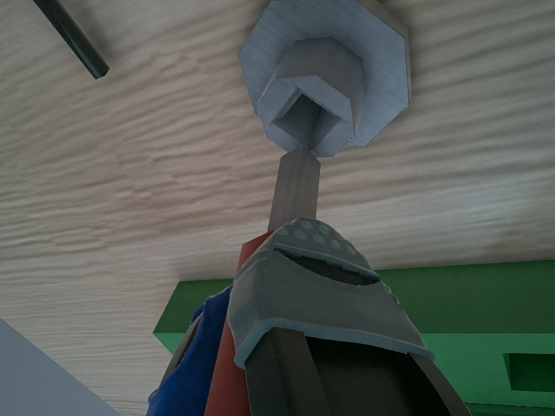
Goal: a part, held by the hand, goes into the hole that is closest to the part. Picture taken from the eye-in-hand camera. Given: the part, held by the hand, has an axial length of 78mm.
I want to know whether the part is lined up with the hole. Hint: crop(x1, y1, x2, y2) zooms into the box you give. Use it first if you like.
crop(200, 20, 430, 250)
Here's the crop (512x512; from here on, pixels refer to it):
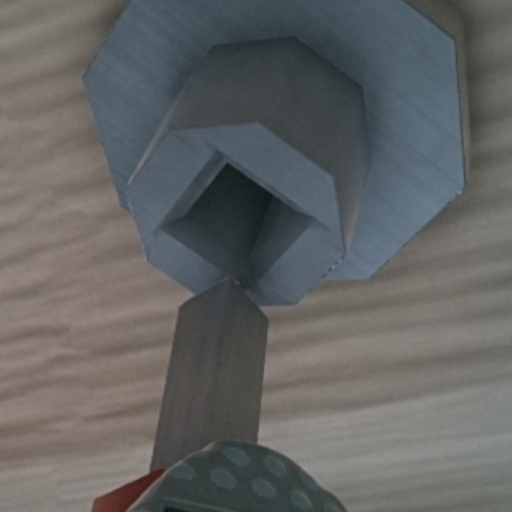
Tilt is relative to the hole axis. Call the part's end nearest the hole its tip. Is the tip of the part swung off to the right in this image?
No.
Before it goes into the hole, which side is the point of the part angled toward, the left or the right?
It's angled toward the left.
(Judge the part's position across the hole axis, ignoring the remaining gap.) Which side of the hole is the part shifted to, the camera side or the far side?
The far side, 9 mm.
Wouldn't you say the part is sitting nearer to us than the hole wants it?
No
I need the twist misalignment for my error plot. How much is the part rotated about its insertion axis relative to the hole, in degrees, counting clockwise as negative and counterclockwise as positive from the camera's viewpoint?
-19°
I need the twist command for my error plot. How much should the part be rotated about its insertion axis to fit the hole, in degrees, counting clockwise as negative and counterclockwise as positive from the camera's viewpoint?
19°
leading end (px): (225, 302)
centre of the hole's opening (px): (234, 222)
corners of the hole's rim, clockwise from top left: (219, 155), (309, 218), (248, 284), (163, 226)
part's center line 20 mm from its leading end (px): (208, 426)
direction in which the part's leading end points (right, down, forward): [0.12, -0.71, 0.69]
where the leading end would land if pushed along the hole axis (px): (231, 286)
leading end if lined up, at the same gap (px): (227, 239)
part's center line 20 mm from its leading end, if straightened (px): (180, 421)
